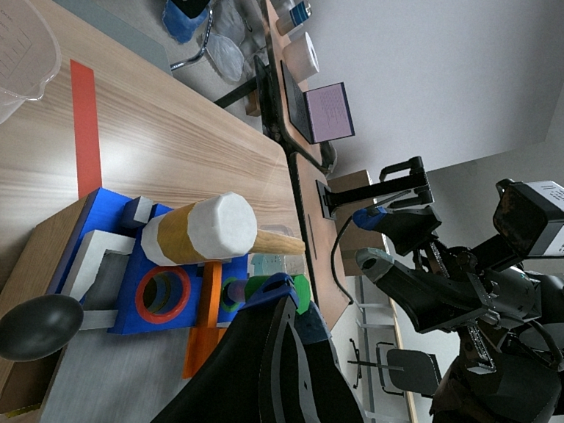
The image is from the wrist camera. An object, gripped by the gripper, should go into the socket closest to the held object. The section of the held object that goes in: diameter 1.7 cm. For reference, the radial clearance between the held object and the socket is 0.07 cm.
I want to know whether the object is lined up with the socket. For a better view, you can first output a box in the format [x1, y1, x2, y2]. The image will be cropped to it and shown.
[180, 230, 280, 330]
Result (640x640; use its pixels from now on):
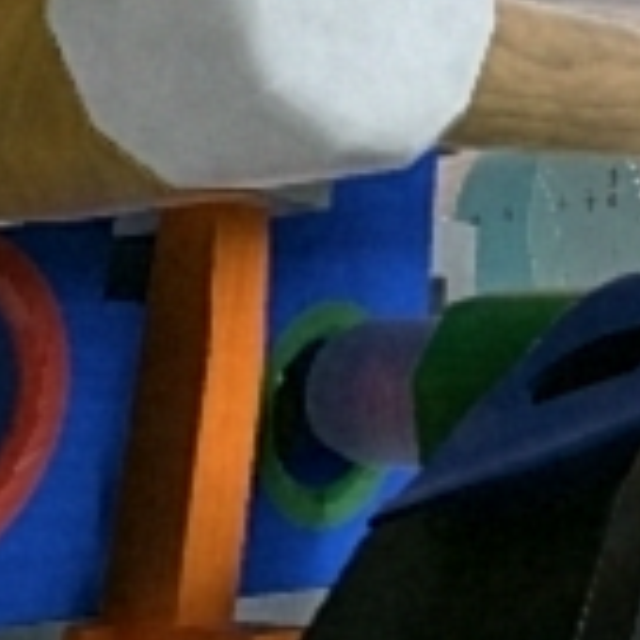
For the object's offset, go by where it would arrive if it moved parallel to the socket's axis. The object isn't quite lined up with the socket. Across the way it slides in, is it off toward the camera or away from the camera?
toward
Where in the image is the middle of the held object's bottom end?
[351, 387]
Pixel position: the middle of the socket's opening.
[332, 412]
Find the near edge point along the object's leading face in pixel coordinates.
[302, 388]
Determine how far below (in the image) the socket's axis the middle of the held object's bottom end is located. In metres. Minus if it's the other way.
-0.0028
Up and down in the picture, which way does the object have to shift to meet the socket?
Down
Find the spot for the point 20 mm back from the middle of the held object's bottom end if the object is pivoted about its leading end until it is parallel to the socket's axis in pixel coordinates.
[479, 382]
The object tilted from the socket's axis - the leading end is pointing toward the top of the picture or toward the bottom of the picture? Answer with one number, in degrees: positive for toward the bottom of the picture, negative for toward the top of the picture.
-3
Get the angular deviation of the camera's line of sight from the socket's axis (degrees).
47°
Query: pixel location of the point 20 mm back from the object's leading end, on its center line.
[463, 393]
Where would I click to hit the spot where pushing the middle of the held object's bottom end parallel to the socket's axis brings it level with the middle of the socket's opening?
[319, 389]
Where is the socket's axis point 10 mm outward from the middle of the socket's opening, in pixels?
[392, 410]
